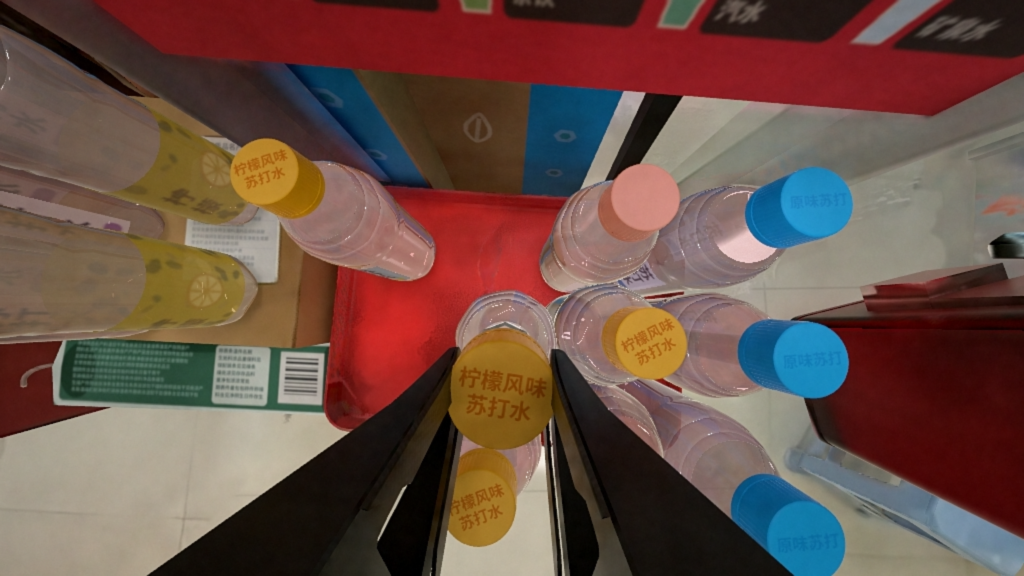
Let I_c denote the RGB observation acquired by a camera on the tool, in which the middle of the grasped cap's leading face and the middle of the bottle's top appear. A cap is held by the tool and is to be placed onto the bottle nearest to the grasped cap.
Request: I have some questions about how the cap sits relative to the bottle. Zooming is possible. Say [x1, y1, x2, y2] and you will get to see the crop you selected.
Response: [430, 280, 620, 470]
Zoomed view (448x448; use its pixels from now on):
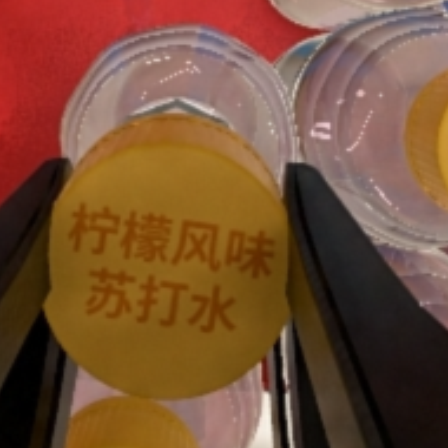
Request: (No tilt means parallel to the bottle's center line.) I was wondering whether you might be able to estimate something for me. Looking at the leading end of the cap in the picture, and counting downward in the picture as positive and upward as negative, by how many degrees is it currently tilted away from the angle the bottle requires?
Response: -5.2°
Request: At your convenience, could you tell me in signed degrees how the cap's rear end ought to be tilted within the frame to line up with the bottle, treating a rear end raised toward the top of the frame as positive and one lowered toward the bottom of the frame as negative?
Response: +5.2°
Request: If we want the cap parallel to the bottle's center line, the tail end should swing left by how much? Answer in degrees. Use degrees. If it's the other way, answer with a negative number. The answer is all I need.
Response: 0.0
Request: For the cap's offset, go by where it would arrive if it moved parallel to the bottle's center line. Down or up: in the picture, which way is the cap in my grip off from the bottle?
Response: down
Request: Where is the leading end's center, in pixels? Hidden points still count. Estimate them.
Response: (172, 225)
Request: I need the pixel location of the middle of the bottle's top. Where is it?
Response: (174, 172)
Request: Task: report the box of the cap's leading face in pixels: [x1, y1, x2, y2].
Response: [59, 113, 284, 337]
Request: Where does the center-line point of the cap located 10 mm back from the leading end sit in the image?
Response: (169, 248)
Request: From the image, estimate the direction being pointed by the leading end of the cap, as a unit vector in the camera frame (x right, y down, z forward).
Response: [0.00, -0.01, 1.00]
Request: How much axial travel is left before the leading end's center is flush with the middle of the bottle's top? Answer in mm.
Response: Unclear from nearly end-on: roughly 24 to 38 mm. A look from the side would settle it.
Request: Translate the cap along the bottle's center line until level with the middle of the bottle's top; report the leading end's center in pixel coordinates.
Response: (176, 192)
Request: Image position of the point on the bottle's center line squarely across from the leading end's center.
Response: (169, 199)
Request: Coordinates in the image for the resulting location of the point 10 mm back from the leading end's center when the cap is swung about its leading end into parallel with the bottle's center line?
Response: (169, 241)
